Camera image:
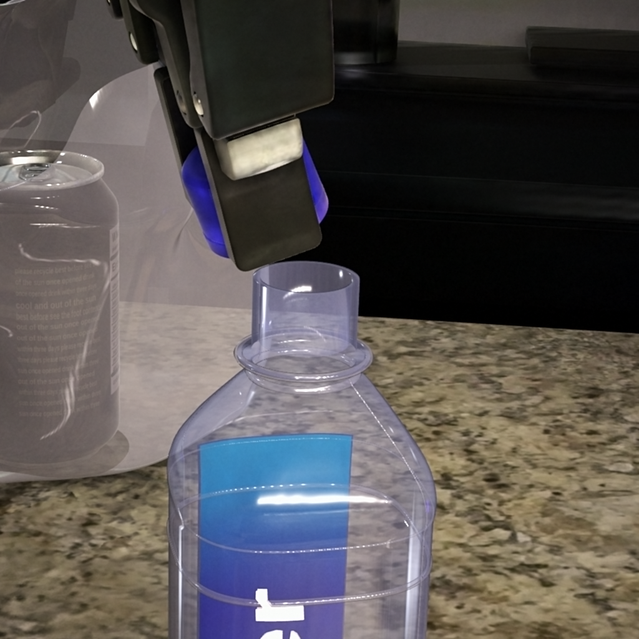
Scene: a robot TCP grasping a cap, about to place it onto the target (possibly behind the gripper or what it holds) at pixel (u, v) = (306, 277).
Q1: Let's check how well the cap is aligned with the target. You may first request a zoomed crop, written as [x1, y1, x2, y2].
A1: [130, 70, 410, 350]
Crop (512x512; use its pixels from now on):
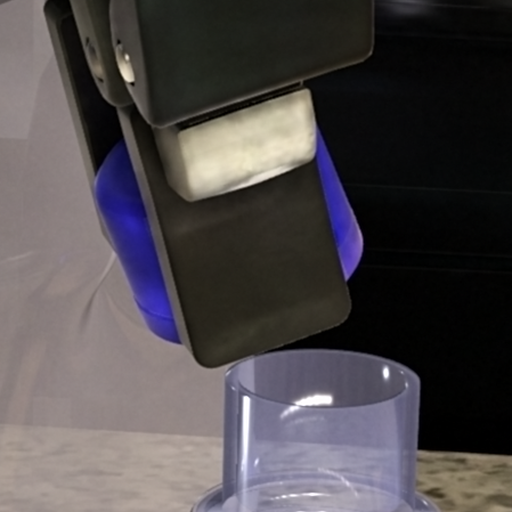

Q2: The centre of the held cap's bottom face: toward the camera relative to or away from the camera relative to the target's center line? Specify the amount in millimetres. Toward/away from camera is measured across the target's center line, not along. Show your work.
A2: Leading end at (252, 277), target at (322, 378)
Gap along the axis ≈ 9.1 mm
Pushed straight on, it lands at (251, 343)
Its miss has a component of 32.8 px away from the camera
Scale that way ≈ 2.42 px/mm
Offset = 32.8 / 2.42 = 13.6 mm
Answer: away, 13.6 mm

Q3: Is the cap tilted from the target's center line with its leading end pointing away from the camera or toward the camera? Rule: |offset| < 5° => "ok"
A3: away

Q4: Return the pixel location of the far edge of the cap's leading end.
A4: (246, 221)

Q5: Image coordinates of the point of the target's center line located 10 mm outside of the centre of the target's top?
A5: (325, 304)

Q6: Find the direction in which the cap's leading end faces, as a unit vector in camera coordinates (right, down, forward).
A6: [0.32, 0.78, 0.54]

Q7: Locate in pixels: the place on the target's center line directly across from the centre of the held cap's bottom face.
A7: (324, 311)
